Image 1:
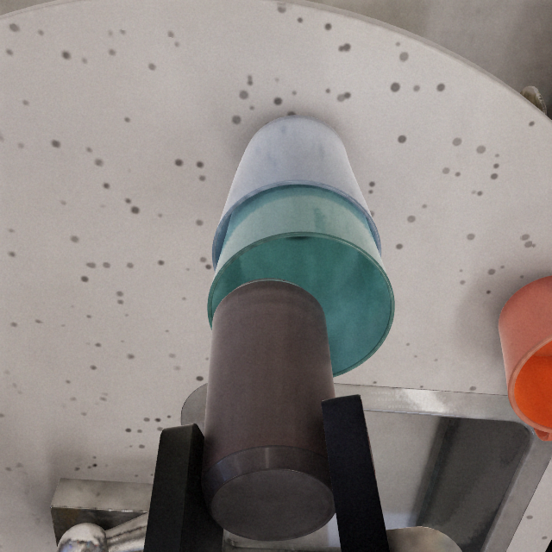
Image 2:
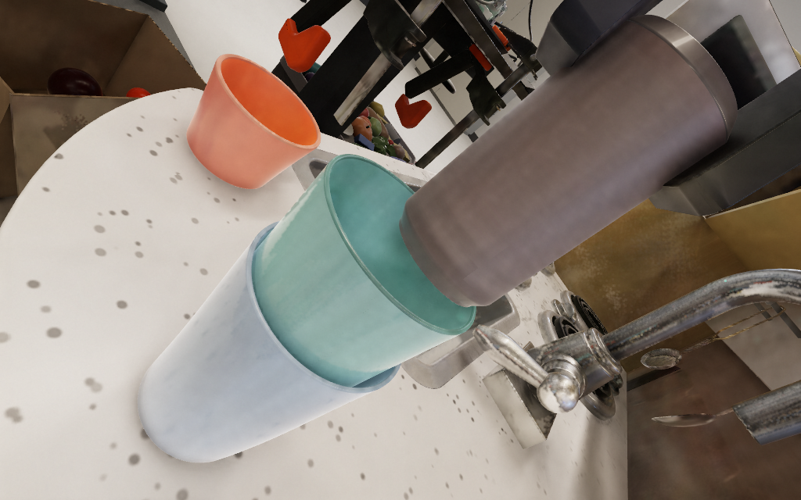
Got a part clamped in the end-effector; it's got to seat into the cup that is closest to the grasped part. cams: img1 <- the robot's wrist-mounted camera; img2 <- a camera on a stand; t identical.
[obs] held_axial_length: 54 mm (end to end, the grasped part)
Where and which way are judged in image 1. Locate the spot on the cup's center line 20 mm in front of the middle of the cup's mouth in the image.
(302, 365)

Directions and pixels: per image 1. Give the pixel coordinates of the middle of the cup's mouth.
(300, 312)

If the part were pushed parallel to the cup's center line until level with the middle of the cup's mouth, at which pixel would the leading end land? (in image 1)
(269, 306)

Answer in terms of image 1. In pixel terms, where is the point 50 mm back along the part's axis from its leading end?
(273, 489)

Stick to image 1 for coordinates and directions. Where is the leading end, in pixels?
(269, 314)

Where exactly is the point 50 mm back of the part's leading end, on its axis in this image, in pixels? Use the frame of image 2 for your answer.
(659, 90)

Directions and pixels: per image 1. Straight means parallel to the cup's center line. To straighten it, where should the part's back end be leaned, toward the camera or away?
It should be leaned toward the camera.

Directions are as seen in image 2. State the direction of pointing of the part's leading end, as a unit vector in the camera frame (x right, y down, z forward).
[-0.73, 0.59, 0.35]

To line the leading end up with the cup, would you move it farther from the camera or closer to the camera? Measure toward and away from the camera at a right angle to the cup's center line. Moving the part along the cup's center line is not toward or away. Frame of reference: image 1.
farther

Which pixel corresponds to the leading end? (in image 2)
(436, 260)

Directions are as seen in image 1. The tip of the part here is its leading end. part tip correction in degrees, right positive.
2

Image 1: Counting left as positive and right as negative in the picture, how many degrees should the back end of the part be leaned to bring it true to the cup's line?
2°

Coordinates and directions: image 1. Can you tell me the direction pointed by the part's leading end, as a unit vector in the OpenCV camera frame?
[-0.02, -0.62, 0.79]

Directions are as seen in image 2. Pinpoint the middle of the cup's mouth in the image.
(408, 238)

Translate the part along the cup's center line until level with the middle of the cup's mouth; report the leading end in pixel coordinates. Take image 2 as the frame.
(424, 269)

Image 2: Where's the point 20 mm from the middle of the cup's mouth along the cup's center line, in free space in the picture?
(479, 183)

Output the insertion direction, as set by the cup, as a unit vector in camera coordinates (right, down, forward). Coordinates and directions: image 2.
[-0.72, 0.56, 0.42]

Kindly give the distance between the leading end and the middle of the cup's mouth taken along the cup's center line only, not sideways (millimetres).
3.6 mm
